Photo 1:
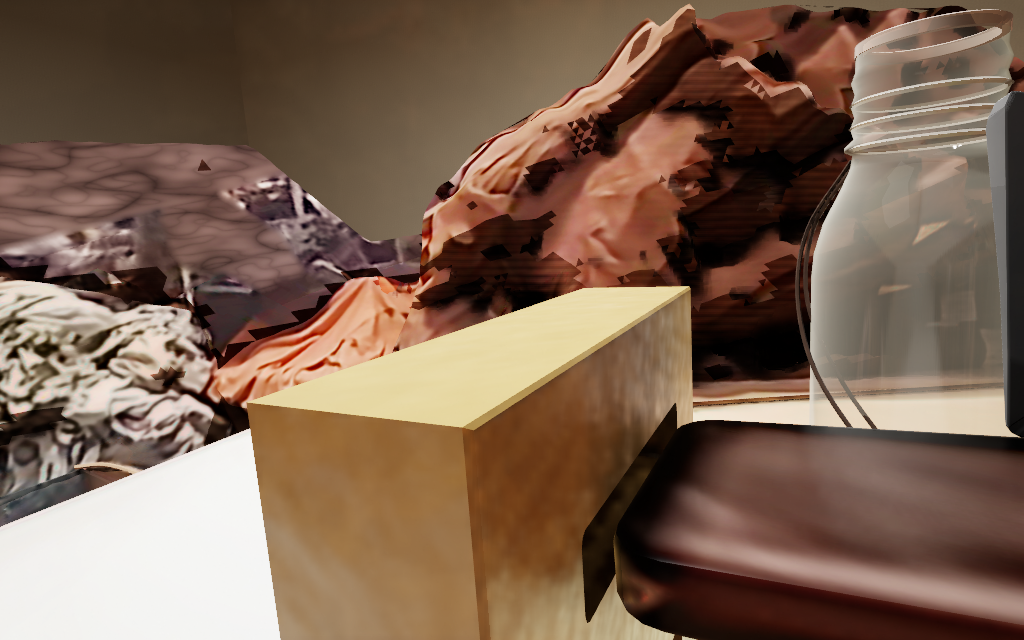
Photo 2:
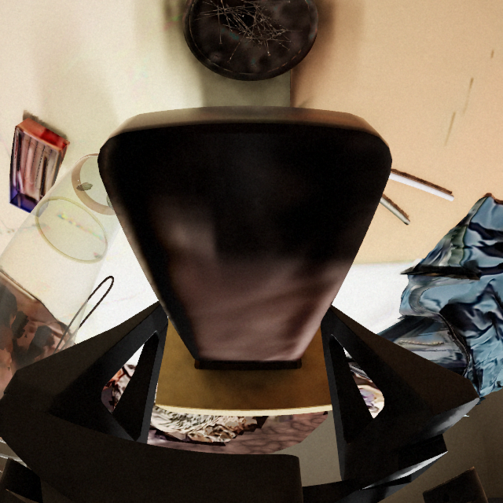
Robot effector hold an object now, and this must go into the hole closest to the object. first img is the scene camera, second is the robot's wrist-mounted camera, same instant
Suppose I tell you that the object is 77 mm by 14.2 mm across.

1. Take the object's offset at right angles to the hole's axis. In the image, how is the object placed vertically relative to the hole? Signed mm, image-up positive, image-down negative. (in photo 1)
-1.5 mm
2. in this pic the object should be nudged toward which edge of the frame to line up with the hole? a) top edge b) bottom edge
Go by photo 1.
a
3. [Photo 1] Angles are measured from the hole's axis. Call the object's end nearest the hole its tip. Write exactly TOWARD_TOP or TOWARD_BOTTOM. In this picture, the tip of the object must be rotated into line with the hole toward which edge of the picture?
TOWARD_TOP
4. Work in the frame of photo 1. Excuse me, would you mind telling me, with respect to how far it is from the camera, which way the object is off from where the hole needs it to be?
Too far from the camera
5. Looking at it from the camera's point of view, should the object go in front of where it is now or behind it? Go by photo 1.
front
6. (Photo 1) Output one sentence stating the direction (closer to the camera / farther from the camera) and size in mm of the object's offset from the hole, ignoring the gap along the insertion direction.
The object is 1.4 mm farther from the camera.
